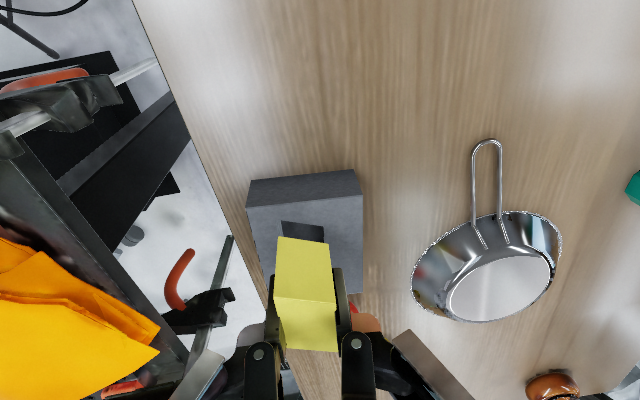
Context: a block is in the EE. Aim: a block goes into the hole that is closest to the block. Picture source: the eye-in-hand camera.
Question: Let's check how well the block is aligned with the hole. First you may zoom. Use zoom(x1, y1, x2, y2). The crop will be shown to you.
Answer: zoom(230, 170, 440, 380)
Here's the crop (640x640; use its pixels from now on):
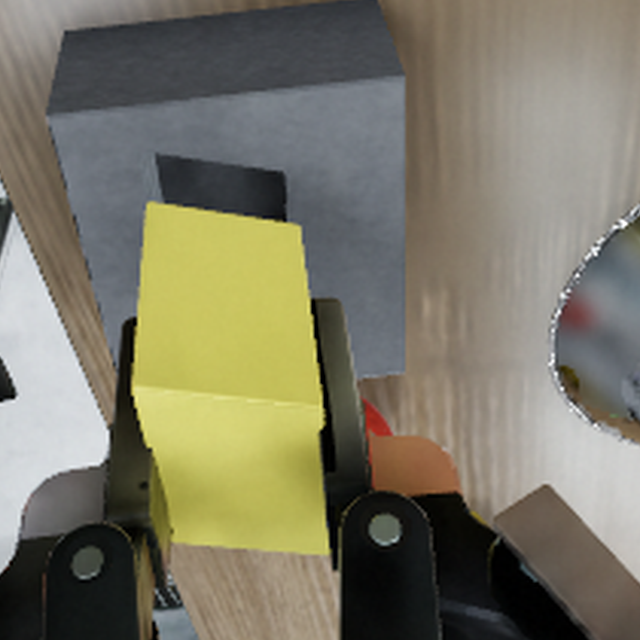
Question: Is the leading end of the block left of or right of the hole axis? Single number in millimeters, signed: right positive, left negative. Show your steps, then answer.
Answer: Leading end at (235, 289), hole at (222, 236)
Gap along the axis ≈ 23.5 mm
Pushed straight in, it lands at (230, 207)
Its miss has a component of 9.2 px right
Scale that way ≈ 4.69 px/mm
Offset = 9.2 / 4.69 = 2.0 mm
So: 2.0
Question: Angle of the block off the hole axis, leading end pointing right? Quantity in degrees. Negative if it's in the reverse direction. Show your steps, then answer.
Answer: Leading end at (235, 289)
30 mm back along its center line: (240, 423)
If it were straight, that would be at (243, 424)
The difference has a component of 2.8 px left
At about 6.14 px/mm, that's 2.8 / 6.14 = 0.5 mm
Its back end leans asin(0.5 / 30) = 1° that way, so its leading end points right
So: 1
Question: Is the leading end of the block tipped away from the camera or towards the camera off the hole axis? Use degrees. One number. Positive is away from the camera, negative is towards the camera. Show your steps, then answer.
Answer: Leading end at (235, 289)
30 mm back along its center line: (240, 423)
If it were straight, that would be at (243, 424)
The difference has a component of 0.5 px towards the camera
At about 3.85 px/mm, that's 0.5 / 3.85 = 0.1 mm
Its back end leans asin(0.1 / 30) = 0° that way
So: 0
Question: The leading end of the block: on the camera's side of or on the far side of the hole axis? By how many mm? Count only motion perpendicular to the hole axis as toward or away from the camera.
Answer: camera's side, 8.1 mm
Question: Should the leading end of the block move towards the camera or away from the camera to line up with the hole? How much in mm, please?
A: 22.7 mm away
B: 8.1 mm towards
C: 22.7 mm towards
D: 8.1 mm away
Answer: D
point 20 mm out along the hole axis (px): (226, 305)
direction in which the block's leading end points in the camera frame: [-0.06, -0.55, 0.83]
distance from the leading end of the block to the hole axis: 8.3 mm
